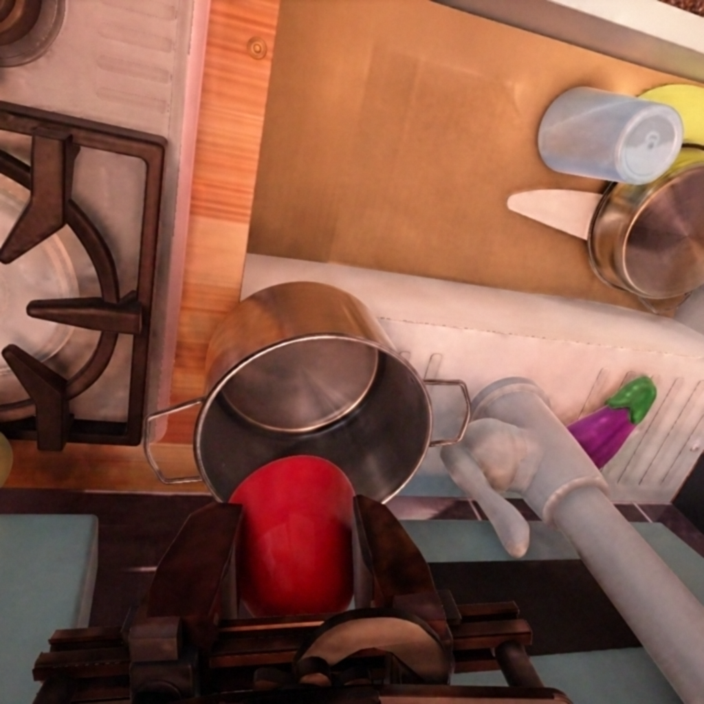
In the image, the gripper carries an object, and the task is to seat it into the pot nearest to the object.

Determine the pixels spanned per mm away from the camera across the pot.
2.0
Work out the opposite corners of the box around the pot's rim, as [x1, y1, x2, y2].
[200, 340, 428, 527]
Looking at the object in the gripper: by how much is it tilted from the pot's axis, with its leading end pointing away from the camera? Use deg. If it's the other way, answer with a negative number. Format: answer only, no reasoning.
-1
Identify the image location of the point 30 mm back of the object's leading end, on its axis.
(300, 581)
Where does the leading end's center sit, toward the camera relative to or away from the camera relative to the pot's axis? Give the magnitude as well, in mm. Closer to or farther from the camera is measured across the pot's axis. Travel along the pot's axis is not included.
toward, 7 mm
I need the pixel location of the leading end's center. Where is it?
(289, 502)
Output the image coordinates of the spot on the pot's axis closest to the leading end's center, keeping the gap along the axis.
(334, 506)
